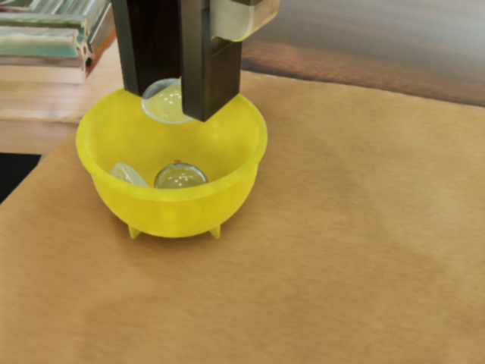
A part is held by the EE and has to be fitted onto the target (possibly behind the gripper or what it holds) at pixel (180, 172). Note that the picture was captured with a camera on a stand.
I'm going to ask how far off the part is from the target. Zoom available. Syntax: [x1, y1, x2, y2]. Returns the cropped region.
[90, 10, 270, 190]
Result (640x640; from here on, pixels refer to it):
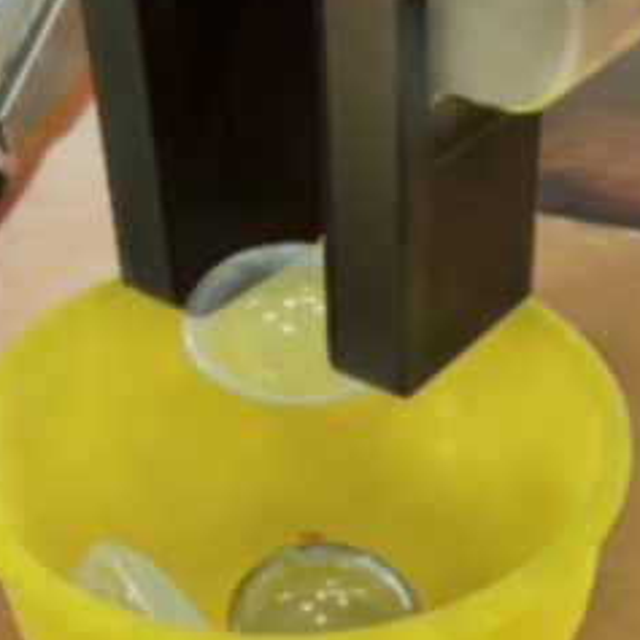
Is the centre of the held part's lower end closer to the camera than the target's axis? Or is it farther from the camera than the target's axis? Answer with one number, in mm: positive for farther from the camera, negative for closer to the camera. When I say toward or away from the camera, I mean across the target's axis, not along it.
+3
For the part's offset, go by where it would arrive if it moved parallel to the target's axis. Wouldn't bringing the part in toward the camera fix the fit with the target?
Yes
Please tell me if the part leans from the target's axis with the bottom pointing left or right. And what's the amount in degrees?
0 degrees
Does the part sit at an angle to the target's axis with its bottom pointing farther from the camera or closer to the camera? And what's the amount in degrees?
0 degrees
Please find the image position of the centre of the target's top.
(322, 578)
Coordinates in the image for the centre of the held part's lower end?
(298, 349)
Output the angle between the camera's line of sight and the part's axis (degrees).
55
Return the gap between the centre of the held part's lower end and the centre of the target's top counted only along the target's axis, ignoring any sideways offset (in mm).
26
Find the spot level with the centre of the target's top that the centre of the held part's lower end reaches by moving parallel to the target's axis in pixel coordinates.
(313, 557)
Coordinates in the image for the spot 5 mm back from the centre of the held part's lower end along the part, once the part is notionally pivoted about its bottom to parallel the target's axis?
(295, 302)
